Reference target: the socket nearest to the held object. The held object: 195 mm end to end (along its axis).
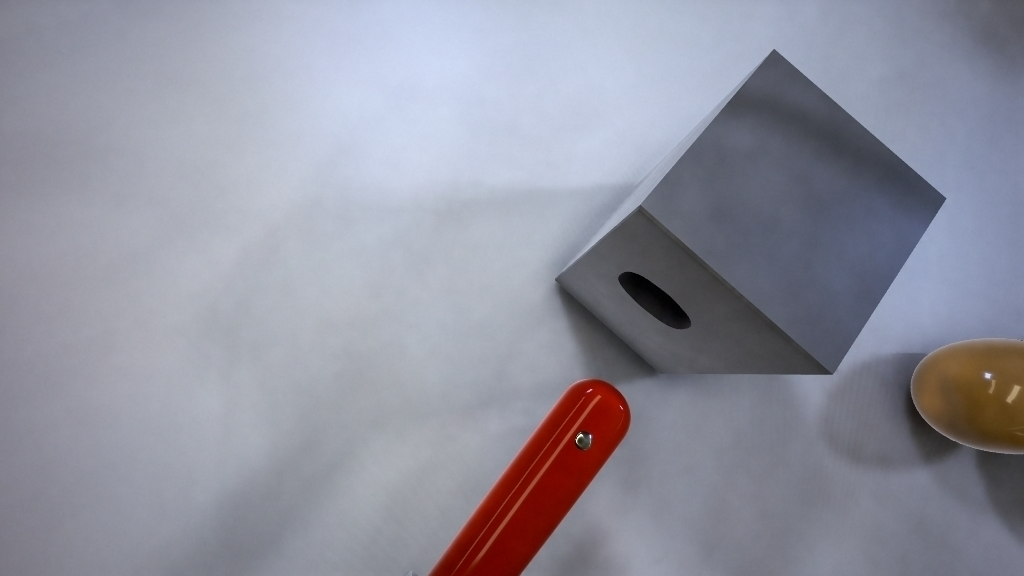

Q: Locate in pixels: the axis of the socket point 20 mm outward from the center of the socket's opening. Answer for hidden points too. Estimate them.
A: [613, 352]
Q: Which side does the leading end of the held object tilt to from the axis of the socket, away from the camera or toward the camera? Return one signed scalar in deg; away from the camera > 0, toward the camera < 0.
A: 0
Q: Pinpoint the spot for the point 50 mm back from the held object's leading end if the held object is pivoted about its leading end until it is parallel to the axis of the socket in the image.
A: [492, 544]
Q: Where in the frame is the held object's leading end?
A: [614, 387]
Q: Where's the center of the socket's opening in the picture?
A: [653, 301]
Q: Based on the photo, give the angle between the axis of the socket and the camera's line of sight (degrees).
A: 67°
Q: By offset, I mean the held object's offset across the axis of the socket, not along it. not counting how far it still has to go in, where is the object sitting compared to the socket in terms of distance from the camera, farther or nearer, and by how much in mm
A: nearer, 3.9 mm
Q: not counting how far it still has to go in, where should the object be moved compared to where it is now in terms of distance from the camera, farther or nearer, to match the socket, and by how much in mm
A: farther, 3.9 mm
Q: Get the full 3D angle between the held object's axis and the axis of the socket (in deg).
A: 1°
